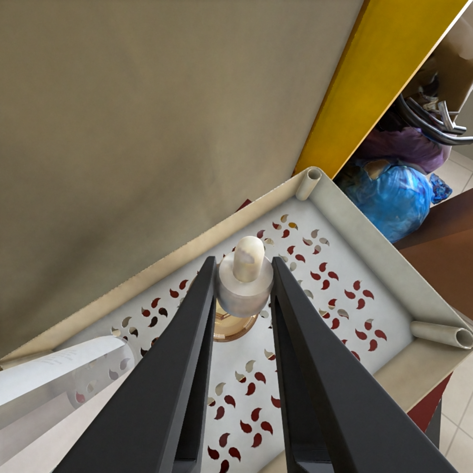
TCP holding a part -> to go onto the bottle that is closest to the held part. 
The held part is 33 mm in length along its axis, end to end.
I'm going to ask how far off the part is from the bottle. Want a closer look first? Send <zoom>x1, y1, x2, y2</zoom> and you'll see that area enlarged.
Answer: <zoom>150, 230, 280, 360</zoom>
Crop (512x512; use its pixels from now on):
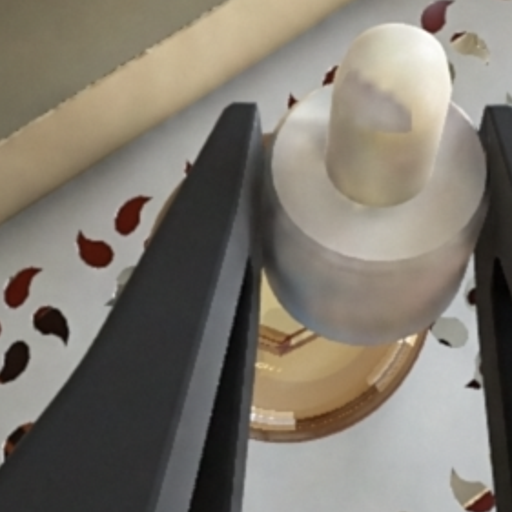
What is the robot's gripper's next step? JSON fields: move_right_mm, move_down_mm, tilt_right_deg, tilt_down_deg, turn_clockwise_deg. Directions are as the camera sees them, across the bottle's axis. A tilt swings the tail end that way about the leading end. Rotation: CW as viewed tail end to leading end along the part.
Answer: {"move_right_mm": -11.7, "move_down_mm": 4.3, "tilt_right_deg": -1, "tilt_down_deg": 25, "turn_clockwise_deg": 0}
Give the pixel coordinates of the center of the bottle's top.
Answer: [278, 276]
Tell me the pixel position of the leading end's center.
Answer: [364, 240]
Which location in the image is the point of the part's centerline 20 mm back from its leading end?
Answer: [369, 146]
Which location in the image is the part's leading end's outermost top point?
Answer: [362, 152]
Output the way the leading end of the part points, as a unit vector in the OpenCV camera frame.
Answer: [0.00, 0.67, 0.74]
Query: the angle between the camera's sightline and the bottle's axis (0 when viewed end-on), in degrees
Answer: 6
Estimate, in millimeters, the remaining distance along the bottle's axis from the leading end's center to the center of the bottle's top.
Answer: Can't tell exactly from nearly end-on: about 13 to 25 mm. A side view would help.
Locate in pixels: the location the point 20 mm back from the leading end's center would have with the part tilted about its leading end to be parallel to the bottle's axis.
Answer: [365, 234]
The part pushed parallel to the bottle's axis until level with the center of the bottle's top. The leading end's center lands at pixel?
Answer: [363, 243]
